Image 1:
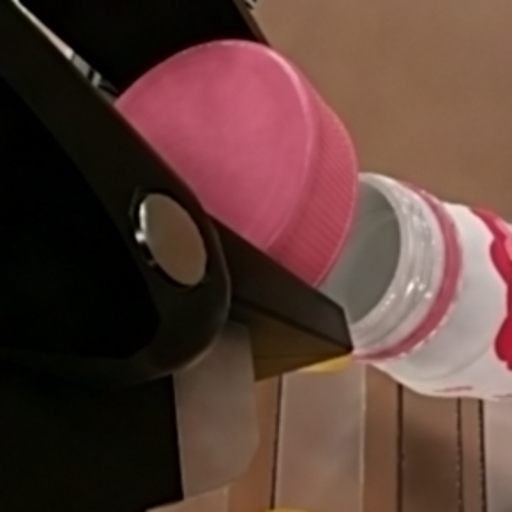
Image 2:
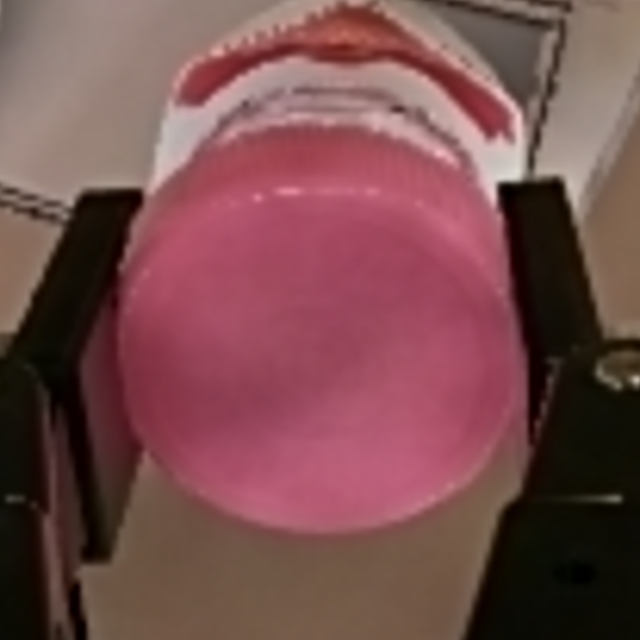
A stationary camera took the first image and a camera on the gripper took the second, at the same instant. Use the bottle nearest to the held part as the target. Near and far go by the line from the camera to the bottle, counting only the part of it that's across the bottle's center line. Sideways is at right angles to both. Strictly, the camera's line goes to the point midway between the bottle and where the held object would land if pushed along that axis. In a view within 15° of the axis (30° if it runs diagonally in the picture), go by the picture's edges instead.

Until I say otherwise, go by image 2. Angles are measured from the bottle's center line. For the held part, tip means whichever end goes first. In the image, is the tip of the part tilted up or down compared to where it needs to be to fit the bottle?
up
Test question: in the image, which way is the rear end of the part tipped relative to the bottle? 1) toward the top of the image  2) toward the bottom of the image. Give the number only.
2
